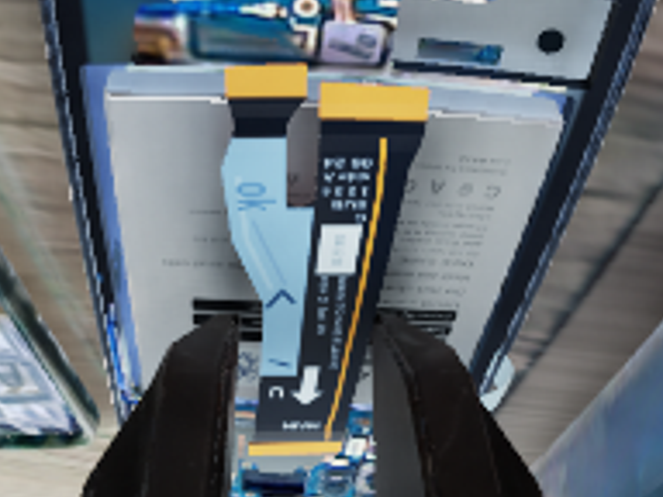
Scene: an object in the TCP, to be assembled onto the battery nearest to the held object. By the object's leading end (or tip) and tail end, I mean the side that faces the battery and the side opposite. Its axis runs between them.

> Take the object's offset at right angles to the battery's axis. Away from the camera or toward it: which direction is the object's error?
Away from the camera.
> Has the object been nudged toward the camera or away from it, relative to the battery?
Away from it
